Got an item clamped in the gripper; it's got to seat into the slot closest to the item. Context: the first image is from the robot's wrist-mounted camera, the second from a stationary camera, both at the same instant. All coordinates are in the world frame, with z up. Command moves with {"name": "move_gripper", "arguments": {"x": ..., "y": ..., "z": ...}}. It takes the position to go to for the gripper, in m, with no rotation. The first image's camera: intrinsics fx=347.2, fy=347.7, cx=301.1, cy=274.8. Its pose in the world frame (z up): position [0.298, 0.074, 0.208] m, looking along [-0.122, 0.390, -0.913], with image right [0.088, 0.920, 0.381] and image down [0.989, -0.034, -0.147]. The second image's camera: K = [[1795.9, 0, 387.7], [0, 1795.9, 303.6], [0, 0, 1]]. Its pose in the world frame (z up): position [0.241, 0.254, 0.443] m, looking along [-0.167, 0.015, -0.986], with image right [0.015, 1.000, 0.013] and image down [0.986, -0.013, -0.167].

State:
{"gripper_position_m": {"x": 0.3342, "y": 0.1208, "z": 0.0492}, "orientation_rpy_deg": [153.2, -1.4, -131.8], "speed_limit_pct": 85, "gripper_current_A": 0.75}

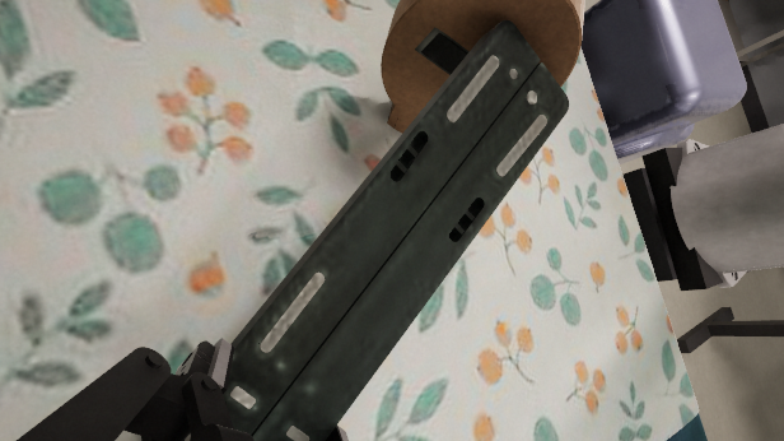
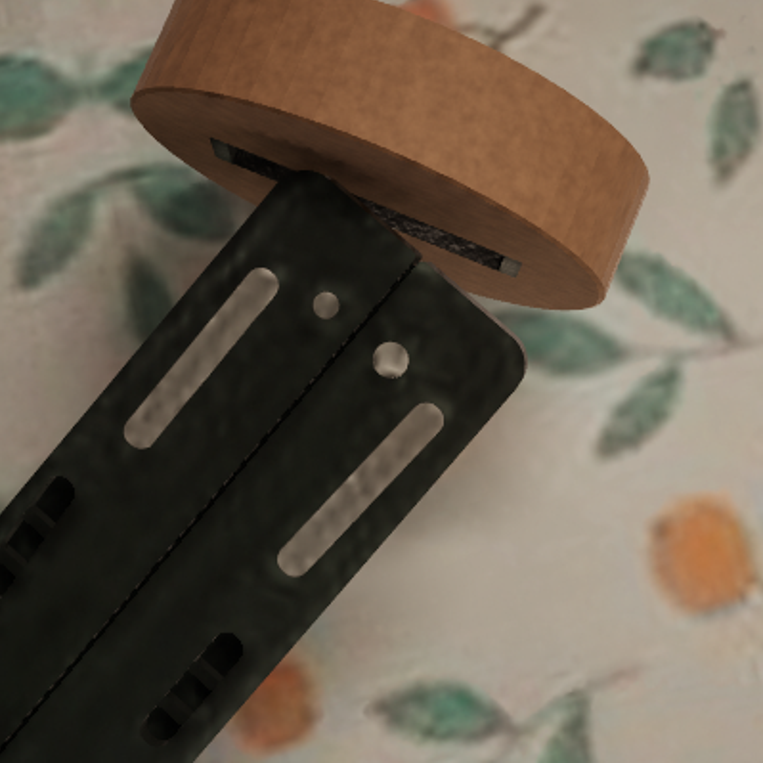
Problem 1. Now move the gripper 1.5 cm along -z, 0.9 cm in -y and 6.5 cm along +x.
{"name": "move_gripper", "arguments": {"x": 0.3992, "y": 0.1118, "z": 0.0342}}
